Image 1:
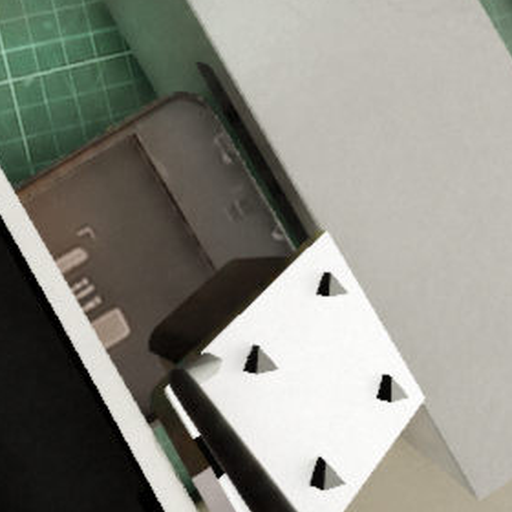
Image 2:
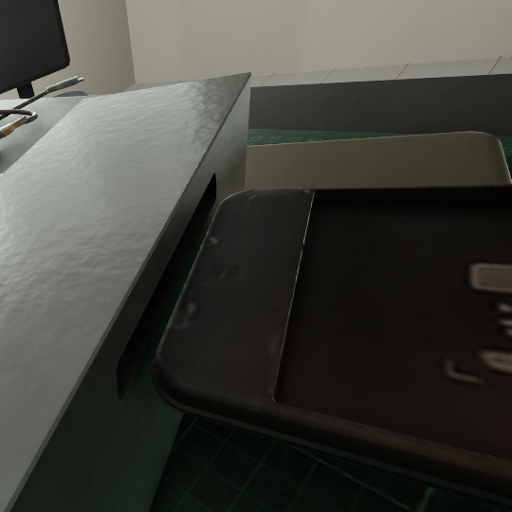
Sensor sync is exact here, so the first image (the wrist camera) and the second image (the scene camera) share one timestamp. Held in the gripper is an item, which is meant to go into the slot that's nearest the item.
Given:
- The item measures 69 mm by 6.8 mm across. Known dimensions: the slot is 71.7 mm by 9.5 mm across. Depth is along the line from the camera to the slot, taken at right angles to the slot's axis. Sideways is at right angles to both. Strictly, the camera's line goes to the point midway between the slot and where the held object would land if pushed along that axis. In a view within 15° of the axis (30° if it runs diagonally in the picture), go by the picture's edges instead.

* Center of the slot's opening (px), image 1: (273, 187)
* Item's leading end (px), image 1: (264, 194)
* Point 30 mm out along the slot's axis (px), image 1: (169, 249)
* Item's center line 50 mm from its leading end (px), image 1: (96, 299)
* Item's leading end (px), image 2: (186, 275)
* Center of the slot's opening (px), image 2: (177, 264)
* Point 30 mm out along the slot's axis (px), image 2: (344, 281)
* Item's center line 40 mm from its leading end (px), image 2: (421, 299)
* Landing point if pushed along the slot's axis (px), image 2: (180, 275)
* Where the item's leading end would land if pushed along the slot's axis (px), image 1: (269, 191)
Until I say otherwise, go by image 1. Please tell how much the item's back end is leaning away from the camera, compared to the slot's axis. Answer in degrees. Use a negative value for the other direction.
0
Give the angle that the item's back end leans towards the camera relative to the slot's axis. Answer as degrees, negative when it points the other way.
0
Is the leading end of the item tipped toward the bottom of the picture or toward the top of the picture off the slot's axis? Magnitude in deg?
Up, 1°
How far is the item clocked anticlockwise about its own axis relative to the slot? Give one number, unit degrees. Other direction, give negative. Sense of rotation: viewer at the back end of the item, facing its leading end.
1
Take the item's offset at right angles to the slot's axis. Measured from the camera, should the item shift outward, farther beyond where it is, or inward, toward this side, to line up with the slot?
Inward
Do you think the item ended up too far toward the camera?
No
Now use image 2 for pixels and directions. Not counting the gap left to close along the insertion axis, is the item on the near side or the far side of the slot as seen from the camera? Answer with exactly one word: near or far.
far
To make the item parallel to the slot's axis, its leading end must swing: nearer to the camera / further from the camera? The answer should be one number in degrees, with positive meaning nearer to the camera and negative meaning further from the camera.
0
